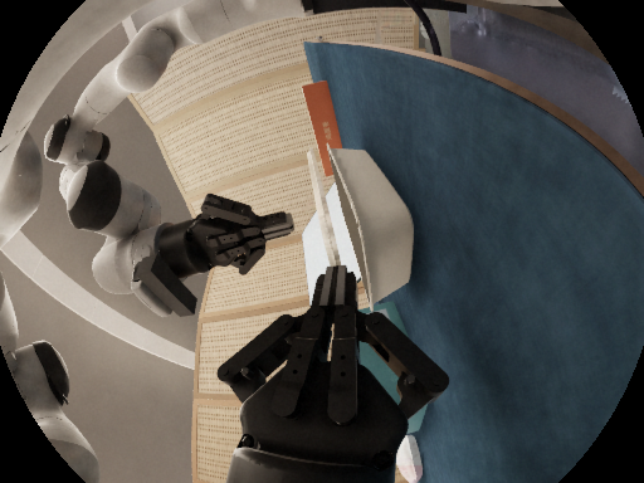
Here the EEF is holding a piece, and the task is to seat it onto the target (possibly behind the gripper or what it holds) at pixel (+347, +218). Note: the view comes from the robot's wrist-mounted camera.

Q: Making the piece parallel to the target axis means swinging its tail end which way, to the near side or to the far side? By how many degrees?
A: 1° to the far side

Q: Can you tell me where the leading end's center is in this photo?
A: [330, 221]

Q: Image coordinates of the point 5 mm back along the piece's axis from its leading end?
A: [326, 222]

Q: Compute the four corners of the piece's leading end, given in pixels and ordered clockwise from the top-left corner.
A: [310, 140], [333, 228], [354, 324], [329, 218]

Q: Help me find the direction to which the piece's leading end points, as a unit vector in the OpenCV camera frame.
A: [0.97, -0.23, -0.05]

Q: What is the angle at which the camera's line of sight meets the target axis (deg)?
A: 87

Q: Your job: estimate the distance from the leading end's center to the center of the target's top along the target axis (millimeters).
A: 18.8

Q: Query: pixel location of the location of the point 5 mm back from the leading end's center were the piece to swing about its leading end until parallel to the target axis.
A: [326, 222]

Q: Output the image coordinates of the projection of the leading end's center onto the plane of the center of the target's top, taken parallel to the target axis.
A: [347, 217]
